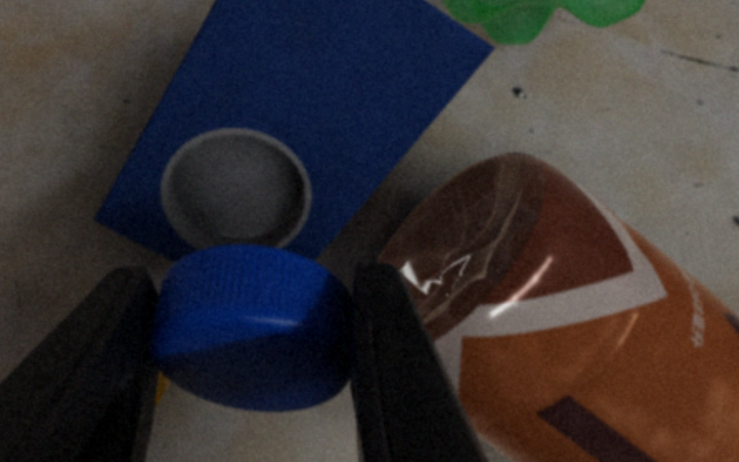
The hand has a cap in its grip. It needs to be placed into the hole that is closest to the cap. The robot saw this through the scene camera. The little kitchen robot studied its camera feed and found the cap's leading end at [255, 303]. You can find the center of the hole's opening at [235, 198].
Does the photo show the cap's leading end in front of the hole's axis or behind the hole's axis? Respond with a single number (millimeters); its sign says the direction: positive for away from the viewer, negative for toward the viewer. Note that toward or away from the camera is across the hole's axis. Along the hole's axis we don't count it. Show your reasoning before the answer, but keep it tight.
Leading end at [255, 303], hole at [235, 198]
Gap along the axis ≈ 35.4 mm
Pushed straight in, it lands at [259, 192]
Its miss has a component of 7.7 px toward the viewer
Scale that way ≈ 4.0 px/mm
Offset = 7.7 / 4.0 = 1.9 mm
Answer: -1.9
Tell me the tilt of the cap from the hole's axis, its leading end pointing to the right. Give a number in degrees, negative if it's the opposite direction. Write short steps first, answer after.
Leading end at [255, 303]
10 mm back along its center line: [247, 365]
If it were straight, that would be at [253, 353]
The difference has a component of 4.0 px to the left
At about 7.17 px/mm, that's 4.0 / 7.17 = 0.6 mm
Its rear end leans asin(0.6 / 10) = 3° that way, so its leading end points to the right
Answer: 3
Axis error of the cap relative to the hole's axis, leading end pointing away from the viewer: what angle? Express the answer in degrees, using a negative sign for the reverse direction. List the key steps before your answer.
If it were straight, the cap would be seen about 41° from end-on
It's seen about 58° from end-on
Its rear end leans 58 - 41 = 17° away from the viewer, so its leading end points toward the viewer
Answer: -17
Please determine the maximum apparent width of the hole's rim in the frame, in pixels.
138
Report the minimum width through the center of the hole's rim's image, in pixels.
120
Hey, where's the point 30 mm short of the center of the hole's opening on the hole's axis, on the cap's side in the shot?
[224, 287]
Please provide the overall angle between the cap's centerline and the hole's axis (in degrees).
17
